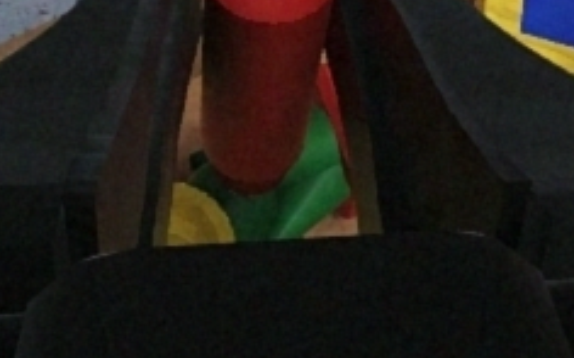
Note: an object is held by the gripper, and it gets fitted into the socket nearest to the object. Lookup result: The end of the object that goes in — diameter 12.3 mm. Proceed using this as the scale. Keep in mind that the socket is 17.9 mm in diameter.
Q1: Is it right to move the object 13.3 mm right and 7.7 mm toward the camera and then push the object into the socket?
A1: Not yet. That move goes the wrong way. Move the object 13.3 mm left and 7.7 mm toward the camera. Then push it straight in.

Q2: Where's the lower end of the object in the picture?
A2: (249, 162)

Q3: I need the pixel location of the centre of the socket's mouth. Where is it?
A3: (162, 252)

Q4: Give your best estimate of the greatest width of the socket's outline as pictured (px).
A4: 121 px

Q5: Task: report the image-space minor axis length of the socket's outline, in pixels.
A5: 111 px

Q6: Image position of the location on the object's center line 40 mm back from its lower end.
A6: (265, 15)

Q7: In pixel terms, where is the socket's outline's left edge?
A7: (104, 251)

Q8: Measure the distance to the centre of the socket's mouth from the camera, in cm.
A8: 16.2 cm

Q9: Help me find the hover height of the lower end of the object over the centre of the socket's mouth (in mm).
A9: 16.0 mm

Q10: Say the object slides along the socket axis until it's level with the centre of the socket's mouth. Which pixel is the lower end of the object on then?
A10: (244, 206)
